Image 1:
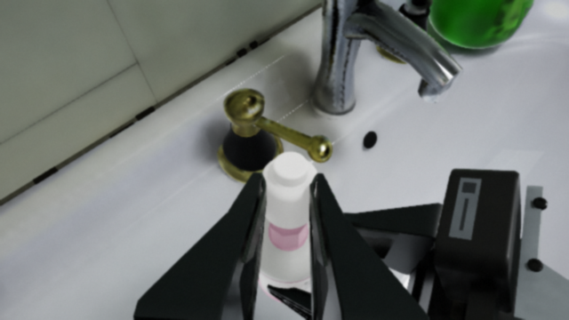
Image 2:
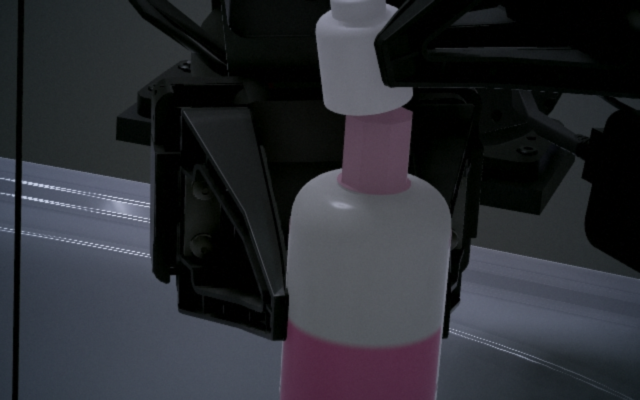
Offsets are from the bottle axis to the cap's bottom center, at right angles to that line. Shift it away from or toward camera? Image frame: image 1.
Toward

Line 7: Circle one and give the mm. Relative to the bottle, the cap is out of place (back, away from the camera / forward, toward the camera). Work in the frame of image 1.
Back, away from the camera, 4 mm

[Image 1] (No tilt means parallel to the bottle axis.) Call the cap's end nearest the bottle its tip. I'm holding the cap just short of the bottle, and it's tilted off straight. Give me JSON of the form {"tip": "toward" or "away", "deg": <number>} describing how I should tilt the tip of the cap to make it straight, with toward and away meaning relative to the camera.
{"tip": "away", "deg": 10.7}

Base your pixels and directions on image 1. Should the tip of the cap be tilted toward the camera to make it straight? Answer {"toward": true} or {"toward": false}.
{"toward": false}

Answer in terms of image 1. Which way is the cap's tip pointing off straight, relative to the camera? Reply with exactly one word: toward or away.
toward

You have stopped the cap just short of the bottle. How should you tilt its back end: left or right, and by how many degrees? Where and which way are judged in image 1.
Left, 2.0°

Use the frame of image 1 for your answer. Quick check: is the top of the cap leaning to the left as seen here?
No.
